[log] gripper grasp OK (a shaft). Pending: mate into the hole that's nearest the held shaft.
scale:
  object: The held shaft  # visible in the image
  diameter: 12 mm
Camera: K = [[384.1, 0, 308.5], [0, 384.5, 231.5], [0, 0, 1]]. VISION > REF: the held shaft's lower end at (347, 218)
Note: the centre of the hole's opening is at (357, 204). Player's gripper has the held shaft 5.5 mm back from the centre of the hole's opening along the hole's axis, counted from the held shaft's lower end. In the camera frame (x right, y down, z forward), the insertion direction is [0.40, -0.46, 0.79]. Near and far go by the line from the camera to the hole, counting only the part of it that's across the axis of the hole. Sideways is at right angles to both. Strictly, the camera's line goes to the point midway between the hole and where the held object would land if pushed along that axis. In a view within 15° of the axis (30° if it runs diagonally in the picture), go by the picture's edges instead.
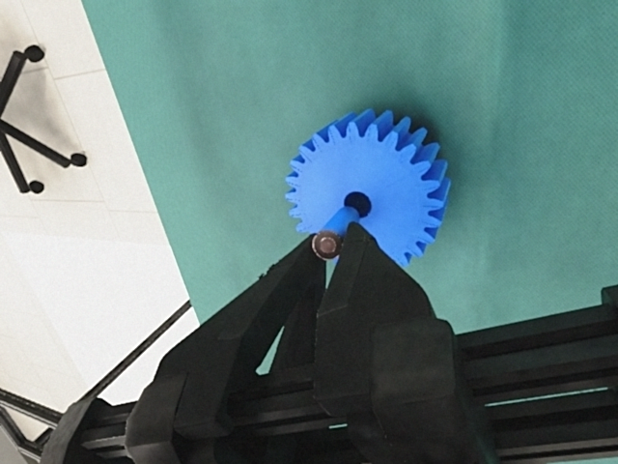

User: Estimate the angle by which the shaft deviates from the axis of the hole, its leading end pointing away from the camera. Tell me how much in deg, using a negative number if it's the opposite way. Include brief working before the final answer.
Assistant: If it were straight, the shaft would be seen about 32° from end-on
It's seen about 15° from end-on
Its rear end leans 32 - 15 = 17° towards the camera, so its leading end points away from the camera
Final answer: +17

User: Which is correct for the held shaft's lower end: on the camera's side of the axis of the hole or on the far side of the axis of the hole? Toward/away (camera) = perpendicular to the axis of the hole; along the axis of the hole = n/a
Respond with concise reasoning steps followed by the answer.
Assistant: Leading end at (347, 218), hole at (357, 204)
Gap along the axis ≈ 5.5 mm
Pushed straight in, it lands at (351, 213)
Its miss has a component of 10.6 px away from the camera
Scale that way ≈ 1.73 px/mm
Offset = 10.6 / 1.73 = 6.1 mm
Final answer: Far side
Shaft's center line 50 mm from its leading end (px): (327, 245)
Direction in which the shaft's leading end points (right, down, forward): [0.24, -0.24, 0.94]
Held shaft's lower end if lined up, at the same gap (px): (354, 209)
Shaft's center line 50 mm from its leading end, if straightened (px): (306, 272)
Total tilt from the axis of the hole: 18 degrees
